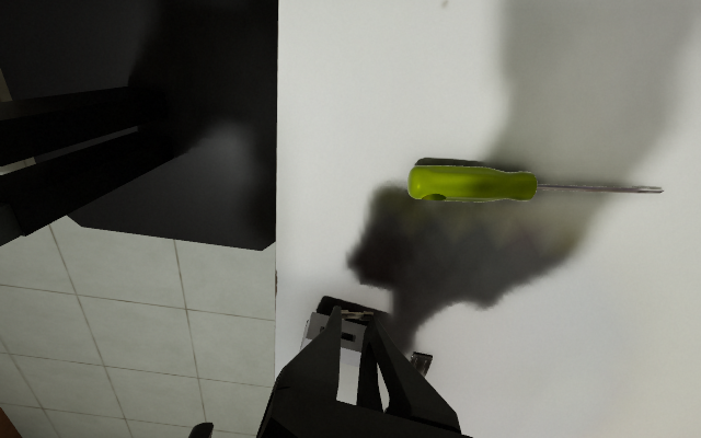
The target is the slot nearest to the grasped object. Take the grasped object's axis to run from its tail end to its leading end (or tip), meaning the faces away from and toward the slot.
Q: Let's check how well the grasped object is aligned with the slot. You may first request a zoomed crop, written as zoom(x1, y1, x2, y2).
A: zoom(280, 280, 390, 390)
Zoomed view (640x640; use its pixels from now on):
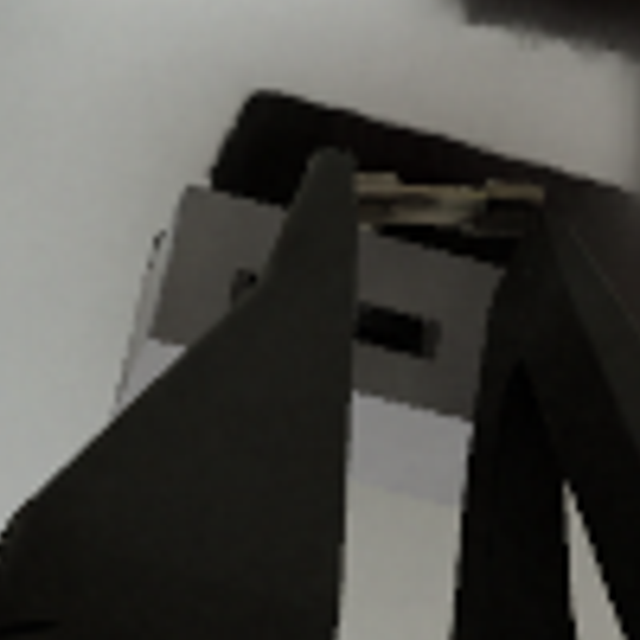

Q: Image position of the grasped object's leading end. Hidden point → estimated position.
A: (415, 222)

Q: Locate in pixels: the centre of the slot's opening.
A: (335, 314)

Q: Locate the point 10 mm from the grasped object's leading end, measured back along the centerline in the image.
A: (443, 190)

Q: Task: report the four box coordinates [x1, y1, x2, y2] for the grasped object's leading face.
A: [317, 203, 512, 241]

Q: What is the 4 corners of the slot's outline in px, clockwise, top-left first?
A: (250, 274), (426, 320), (421, 355), (242, 308)

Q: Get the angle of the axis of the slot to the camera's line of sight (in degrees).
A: 25°

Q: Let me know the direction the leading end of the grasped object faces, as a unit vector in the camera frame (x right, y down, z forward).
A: [-0.27, 0.56, 0.78]

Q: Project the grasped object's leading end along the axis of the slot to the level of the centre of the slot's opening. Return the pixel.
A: (339, 337)

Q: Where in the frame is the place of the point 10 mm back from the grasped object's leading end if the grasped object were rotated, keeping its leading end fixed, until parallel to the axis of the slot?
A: (443, 181)

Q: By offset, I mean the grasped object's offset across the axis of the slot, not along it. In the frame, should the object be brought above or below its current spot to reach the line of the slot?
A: Above

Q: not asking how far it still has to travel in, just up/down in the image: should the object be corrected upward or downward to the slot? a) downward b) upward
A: b

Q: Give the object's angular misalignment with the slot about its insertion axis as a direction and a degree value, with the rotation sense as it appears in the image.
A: anticlockwise 12 deg

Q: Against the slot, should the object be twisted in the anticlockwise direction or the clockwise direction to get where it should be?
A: clockwise

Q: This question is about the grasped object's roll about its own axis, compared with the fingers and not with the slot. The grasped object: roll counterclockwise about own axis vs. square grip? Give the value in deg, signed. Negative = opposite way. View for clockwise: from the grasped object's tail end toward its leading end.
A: +13

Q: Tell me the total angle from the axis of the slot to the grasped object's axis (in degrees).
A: 6°
